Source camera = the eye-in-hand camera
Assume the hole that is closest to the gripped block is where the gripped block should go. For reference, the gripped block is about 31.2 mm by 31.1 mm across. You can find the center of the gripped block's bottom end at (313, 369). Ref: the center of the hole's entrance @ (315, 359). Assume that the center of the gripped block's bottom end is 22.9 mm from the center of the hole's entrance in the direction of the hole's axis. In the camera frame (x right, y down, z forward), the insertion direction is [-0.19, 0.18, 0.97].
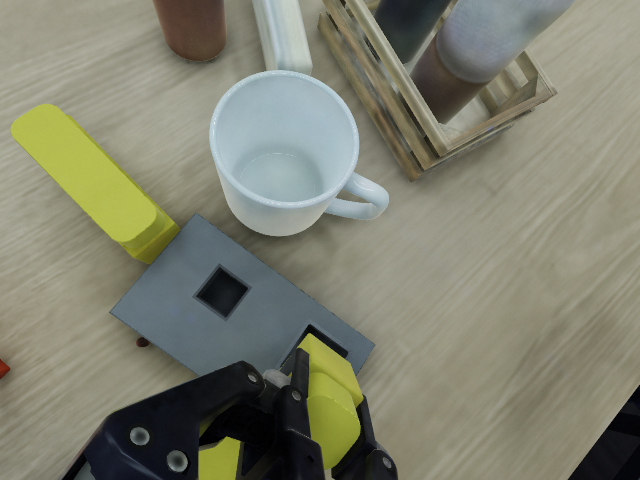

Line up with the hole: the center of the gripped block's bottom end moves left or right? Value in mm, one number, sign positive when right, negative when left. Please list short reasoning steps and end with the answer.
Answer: Leading end at (313, 369), hole at (315, 359)
Gap along the axis ≈ 22.9 mm
Pushed straight in, it lands at (307, 363)
Its miss has a component of 7.6 px left
Scale that way ≈ 1.56 px/mm
Offset = 7.6 / 1.56 = 4.9 mm
Final answer: 4.9
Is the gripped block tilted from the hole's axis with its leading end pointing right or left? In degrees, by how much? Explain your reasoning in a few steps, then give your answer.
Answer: Leading end at (313, 369)
50 mm back along its center line: (320, 420)
If it were straight, that would be at (332, 389)
The difference has a component of 11.9 px left
At about 2.28 px/mm, that's 11.9 / 2.28 = 5.2 mm
Its tail end leans asin(5.2 / 50) = 6° that way, so its leading end points right
Final answer: Right, 6 degrees
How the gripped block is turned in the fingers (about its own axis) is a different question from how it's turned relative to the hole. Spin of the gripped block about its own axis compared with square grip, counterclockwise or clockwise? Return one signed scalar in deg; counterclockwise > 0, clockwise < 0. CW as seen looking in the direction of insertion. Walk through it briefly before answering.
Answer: Across its leading end, its midline runs from (296, 391) to (330, 348)
Square in the fingers, that would run from (296, 391) to (330, 348)
So it's rolled about 0°
Final answer: 0
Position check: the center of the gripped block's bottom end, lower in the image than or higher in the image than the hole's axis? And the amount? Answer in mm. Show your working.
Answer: Leading end at (313, 369), hole at (315, 359)
Gap along the axis ≈ 22.9 mm
Pushed straight in, it lands at (307, 363)
Its miss has a component of 3.7 px toward the bottom of the picture
Scale that way ≈ 1.65 px/mm
Offset = 3.7 / 1.65 = 2.2 mm
Final answer: Lower, 2.2 mm
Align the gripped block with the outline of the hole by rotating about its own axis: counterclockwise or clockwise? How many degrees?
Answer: Counterclockwise, 1 degree
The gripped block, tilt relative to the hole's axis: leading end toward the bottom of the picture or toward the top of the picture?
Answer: Up
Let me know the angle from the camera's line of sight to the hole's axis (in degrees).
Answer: 13 degrees
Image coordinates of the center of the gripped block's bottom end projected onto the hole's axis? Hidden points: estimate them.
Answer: (321, 365)
